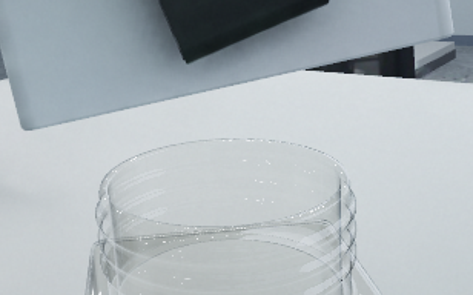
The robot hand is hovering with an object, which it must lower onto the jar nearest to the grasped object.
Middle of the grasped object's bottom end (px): (216, 63)
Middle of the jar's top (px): (222, 175)
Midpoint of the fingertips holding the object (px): (211, 6)
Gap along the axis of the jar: 22 mm
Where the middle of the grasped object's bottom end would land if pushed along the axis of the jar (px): (222, 184)
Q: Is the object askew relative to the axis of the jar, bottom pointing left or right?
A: Right
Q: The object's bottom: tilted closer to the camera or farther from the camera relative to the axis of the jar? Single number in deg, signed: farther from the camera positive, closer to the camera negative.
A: -4
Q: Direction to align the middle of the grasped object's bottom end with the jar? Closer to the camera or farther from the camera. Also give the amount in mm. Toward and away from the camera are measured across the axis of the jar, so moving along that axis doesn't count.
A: Farther, 4 mm
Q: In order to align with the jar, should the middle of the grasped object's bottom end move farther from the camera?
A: Yes
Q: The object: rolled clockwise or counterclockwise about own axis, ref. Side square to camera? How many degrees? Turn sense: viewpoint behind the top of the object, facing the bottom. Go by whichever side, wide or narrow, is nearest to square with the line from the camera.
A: Counterclockwise, 5°
